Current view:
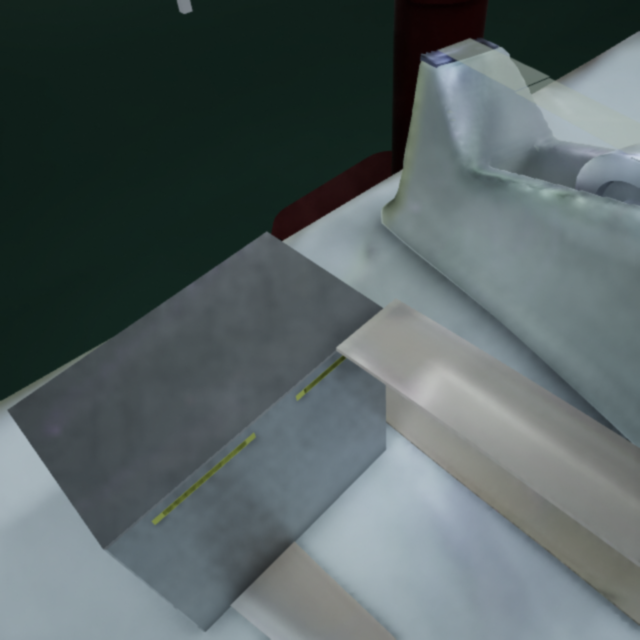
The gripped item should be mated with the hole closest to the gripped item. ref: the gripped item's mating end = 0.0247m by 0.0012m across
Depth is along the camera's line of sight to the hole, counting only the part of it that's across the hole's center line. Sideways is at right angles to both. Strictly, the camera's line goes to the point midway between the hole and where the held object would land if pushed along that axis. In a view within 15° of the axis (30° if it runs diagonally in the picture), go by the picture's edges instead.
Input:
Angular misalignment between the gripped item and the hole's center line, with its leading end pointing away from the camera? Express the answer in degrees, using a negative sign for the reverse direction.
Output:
2
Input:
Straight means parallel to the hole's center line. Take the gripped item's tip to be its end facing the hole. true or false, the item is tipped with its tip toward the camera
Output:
false
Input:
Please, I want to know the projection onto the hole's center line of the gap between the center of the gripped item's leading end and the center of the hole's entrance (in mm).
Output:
2 mm
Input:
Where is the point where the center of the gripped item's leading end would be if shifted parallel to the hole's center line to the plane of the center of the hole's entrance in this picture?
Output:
x=358, y=317
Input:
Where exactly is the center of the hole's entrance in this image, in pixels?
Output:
x=337, y=362
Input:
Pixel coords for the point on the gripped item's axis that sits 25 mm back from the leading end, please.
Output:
x=441, y=370
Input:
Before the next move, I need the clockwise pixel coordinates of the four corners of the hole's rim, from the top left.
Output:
x=303, y=389, x=368, y=333, x=368, y=338, x=304, y=393
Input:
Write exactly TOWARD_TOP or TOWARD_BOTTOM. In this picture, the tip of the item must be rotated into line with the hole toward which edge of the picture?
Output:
TOWARD_TOP
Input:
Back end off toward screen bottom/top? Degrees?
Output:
Toward screen top, 2°
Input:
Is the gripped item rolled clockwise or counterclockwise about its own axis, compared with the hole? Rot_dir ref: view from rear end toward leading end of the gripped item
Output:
clockwise
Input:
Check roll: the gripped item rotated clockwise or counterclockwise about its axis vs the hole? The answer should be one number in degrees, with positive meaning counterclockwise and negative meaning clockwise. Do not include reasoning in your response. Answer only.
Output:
-6
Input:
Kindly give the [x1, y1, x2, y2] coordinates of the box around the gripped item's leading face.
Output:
[332, 298, 395, 348]
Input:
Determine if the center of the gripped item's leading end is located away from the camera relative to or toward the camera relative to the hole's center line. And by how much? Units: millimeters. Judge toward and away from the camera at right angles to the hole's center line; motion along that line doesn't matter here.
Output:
toward, 6 mm
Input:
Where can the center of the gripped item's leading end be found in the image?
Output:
x=365, y=322
